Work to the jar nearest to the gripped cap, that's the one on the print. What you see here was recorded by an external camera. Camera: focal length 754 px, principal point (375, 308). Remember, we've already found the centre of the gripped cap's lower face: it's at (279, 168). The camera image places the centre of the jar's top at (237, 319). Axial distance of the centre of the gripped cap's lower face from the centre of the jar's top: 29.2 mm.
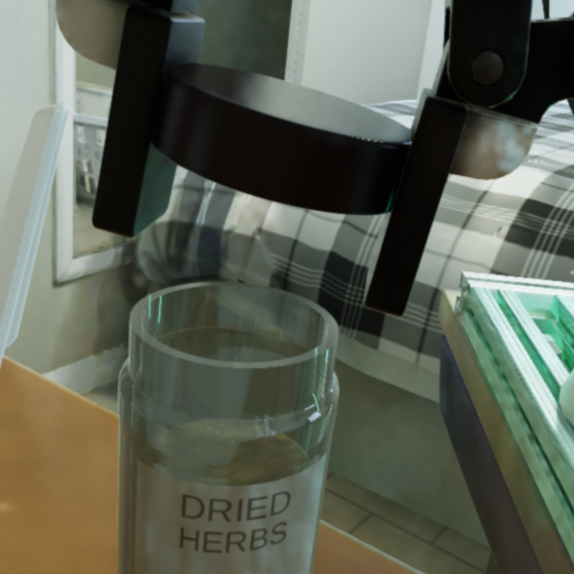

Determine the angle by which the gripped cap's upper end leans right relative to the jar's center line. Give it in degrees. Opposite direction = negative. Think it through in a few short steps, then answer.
Lower end at (279, 168)
10 mm back along its center line: (293, 112)
If it were straight, that would be at (285, 110)
The difference has a component of 8.1 px right
At about 5.91 px/mm, that's 8.1 / 5.91 = 1.4 mm
Its upper end leans asin(1.4 / 10) = 8° that way, so its lower end points left
Answer: 8

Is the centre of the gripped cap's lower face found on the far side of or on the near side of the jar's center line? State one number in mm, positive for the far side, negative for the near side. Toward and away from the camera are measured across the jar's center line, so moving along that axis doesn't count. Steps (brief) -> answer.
Lower end at (279, 168), jar at (237, 319)
Gap along the axis ≈ 29.2 mm
Pushed straight on, it lands at (264, 319)
Its miss has a component of 2.9 px to the far side
Scale that way ≈ 2.17 px/mm
Offset = 2.9 / 2.17 = 1.3 mm
Answer: 1.3

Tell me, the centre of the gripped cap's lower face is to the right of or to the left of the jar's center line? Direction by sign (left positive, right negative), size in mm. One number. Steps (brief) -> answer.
Lower end at (279, 168), jar at (237, 319)
Gap along the axis ≈ 29.2 mm
Pushed straight on, it lands at (264, 319)
Its miss has a component of 27.4 px right
Scale that way ≈ 5.36 px/mm
Offset = 27.4 / 5.36 = 5.1 mm
Answer: -5.1

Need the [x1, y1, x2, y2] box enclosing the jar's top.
[129, 281, 338, 368]

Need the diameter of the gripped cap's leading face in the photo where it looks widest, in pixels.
258 px

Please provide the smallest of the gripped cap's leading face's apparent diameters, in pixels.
59 px

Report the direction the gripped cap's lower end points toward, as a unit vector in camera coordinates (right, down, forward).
[-0.28, 0.89, 0.37]

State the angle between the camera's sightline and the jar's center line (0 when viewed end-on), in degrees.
66 degrees
